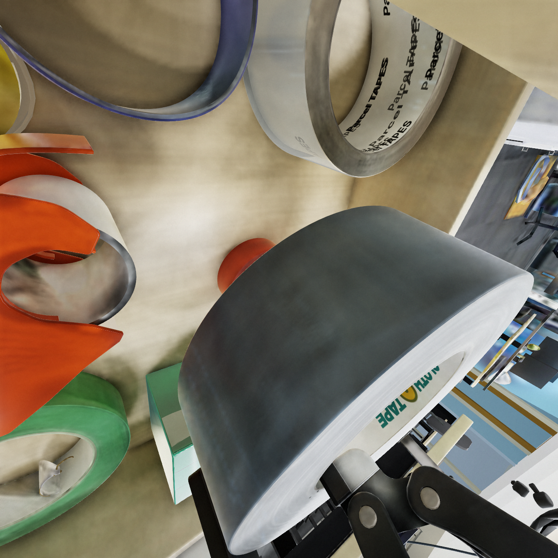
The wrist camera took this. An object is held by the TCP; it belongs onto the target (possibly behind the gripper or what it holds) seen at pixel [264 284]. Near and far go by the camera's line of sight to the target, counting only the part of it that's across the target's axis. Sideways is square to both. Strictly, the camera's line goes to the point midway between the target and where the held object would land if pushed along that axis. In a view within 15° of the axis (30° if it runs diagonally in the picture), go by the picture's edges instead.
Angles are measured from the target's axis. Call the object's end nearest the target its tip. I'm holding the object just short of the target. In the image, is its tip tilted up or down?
Up
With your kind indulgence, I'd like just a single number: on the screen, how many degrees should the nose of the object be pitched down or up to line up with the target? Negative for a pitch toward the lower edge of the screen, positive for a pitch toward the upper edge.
-4°
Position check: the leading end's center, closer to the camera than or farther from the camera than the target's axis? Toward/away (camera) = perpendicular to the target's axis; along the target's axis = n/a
Closer
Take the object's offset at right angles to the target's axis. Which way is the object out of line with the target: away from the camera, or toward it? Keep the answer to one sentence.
It is out of line toward the camera.
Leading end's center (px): (319, 337)
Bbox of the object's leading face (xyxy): [178, 205, 419, 430]
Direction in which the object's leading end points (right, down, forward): [-0.52, -0.56, 0.65]
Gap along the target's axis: 62 mm
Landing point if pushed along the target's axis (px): (256, 276)
